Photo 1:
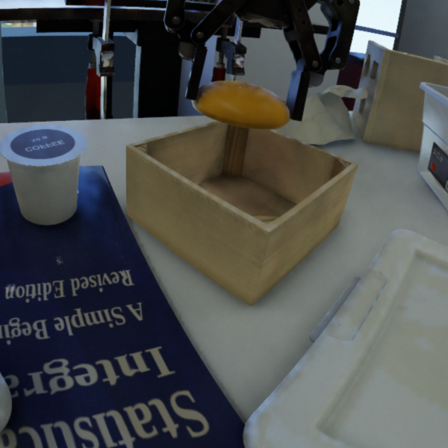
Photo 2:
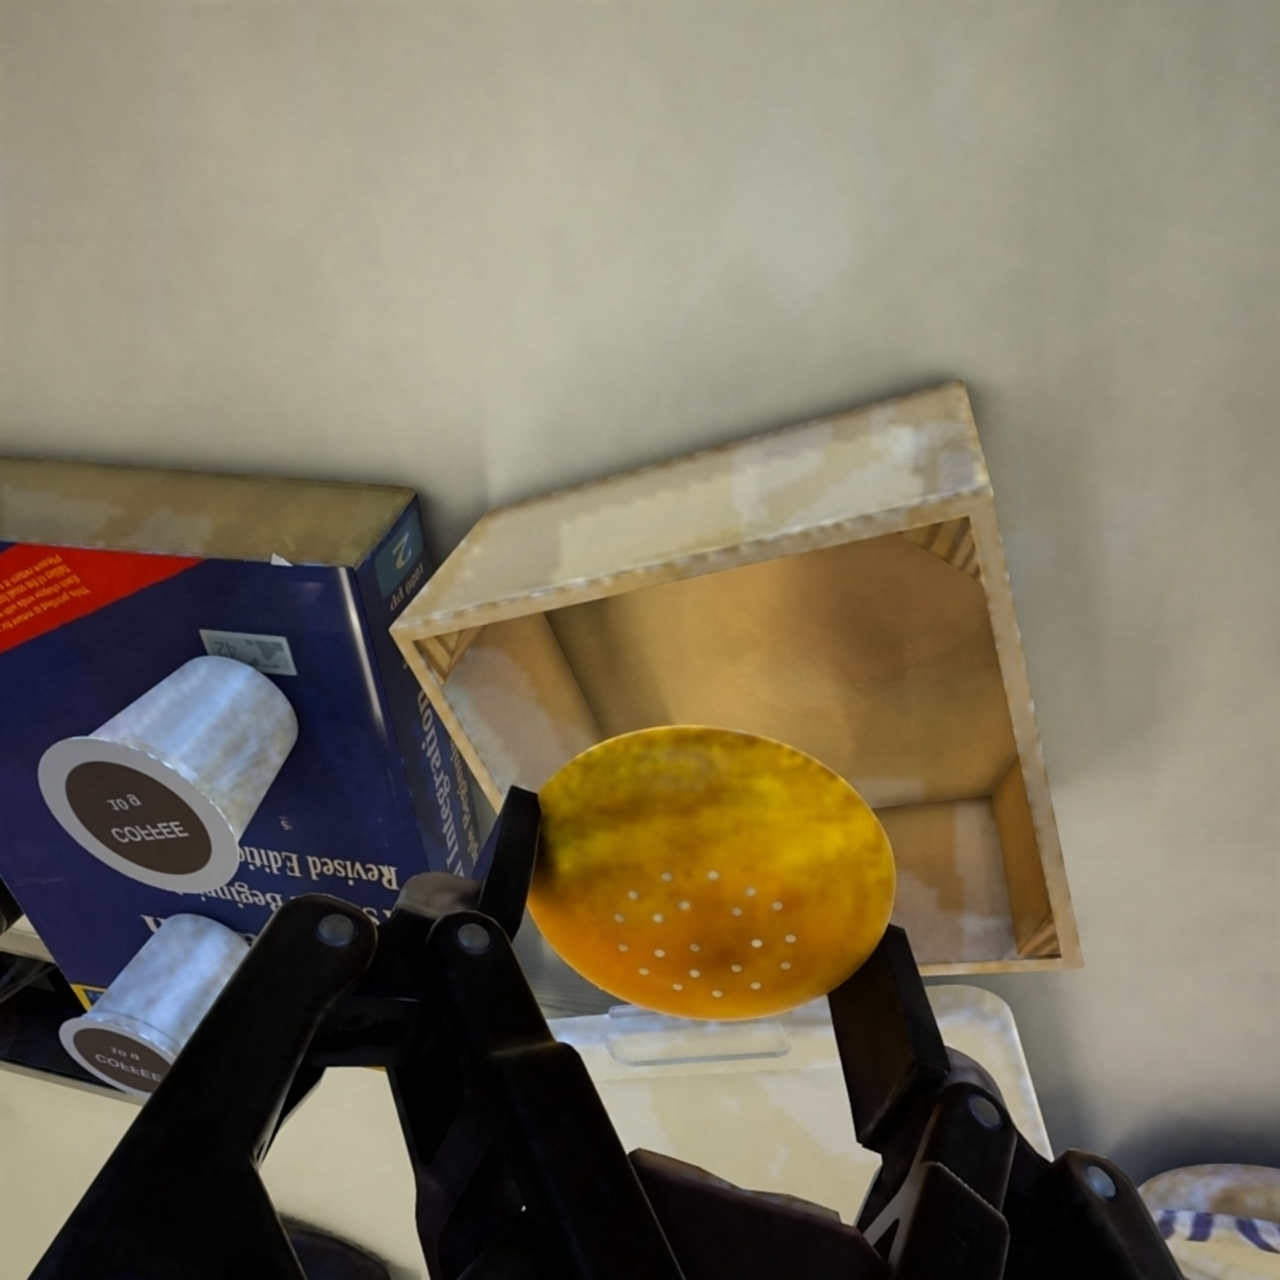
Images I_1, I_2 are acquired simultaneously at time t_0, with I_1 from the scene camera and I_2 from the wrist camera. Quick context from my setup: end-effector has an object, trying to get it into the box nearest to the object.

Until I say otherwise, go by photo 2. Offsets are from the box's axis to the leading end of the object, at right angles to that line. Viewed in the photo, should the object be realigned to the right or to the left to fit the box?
Right
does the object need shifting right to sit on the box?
yes
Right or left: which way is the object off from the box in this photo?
It's off to the left.
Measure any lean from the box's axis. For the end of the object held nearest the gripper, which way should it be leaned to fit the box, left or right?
left
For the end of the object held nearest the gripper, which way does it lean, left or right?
right
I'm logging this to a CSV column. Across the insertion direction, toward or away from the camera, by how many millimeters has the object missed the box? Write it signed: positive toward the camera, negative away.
11.7
